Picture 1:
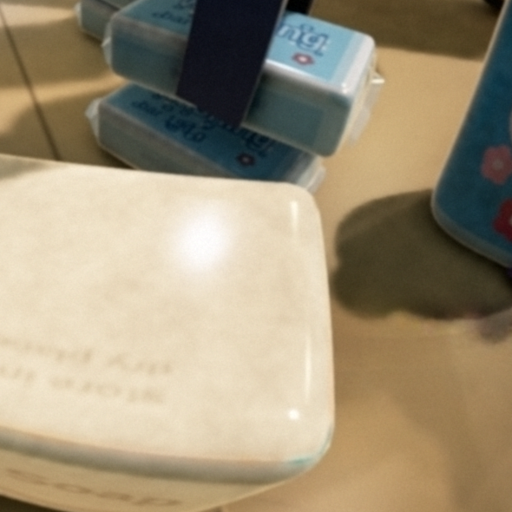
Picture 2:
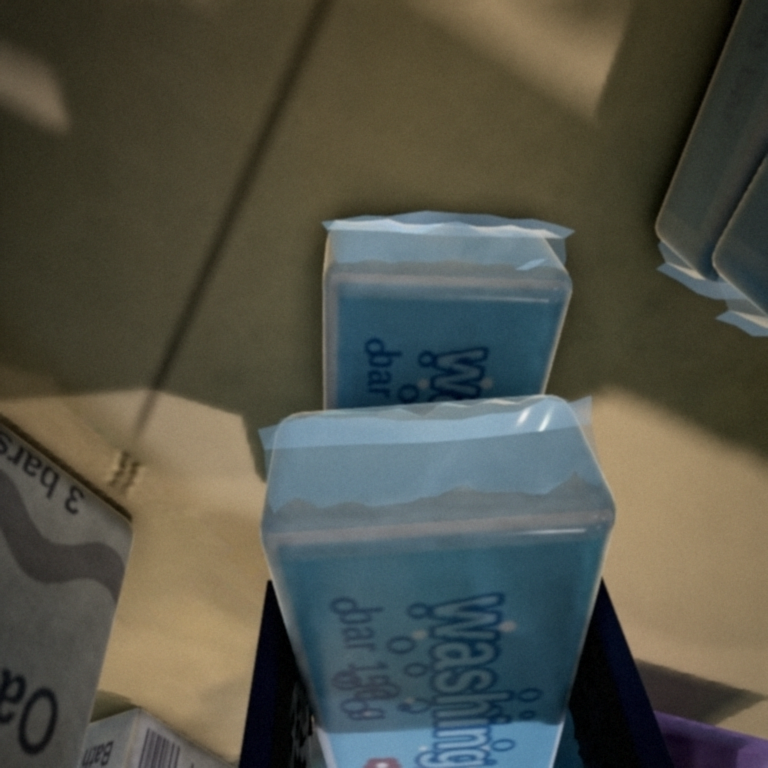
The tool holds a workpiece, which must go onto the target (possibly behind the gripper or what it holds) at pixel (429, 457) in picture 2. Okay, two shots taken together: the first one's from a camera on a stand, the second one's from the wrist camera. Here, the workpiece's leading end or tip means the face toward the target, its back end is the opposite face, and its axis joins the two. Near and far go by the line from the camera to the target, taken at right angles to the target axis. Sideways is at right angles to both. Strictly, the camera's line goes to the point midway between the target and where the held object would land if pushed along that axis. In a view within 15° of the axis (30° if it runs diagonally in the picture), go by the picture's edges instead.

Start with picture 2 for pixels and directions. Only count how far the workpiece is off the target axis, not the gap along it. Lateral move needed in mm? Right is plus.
3.8 mm
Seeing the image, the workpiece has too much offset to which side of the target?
The left
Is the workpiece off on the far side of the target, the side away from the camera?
Yes
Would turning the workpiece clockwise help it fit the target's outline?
Yes.
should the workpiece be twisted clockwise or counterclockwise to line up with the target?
clockwise
